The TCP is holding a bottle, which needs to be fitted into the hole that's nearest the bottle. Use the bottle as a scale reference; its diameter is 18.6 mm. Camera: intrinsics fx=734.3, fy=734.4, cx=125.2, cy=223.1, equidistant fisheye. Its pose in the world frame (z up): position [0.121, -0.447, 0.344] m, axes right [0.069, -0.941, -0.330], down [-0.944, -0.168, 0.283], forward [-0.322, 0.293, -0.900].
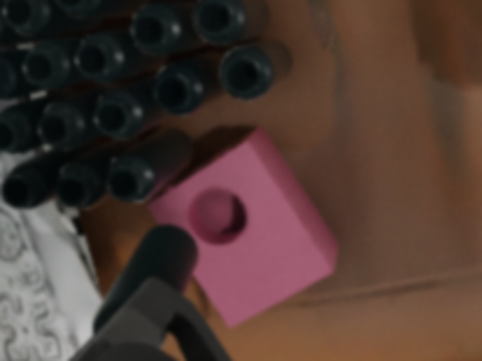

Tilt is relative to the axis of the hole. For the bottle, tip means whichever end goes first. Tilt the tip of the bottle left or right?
Right
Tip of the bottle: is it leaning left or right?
Left.
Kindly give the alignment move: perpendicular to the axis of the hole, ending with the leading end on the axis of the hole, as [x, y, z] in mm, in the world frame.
[-3.1, -3.8, 0.0]
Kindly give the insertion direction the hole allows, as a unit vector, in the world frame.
[0.00, 0.00, -1.00]
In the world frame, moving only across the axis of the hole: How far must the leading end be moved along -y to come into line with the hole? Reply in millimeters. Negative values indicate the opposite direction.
3.8
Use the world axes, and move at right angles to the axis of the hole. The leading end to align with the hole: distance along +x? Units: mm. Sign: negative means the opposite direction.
-3.1
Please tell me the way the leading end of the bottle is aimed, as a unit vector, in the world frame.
[0.05, 0.09, -0.99]
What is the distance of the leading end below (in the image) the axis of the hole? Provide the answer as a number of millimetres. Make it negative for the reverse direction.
-3.4
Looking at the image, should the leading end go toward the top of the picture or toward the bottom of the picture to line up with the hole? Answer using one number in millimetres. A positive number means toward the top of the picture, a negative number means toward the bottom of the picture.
-3.4
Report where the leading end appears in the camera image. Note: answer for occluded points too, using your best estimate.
(169, 251)
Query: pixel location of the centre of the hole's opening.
(217, 216)
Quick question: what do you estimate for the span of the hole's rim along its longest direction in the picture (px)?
61
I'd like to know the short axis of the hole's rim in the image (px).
56
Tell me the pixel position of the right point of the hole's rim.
(246, 219)
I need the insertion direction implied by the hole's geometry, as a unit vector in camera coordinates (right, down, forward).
[0.33, -0.28, 0.90]
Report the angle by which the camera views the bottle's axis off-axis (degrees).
25
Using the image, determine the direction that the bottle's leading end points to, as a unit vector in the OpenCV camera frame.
[0.25, -0.34, 0.91]
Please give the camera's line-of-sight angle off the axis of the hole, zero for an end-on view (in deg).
20
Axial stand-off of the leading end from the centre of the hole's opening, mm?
Unclear at this size: roughly 36 to 65 mm. A closer look would help.
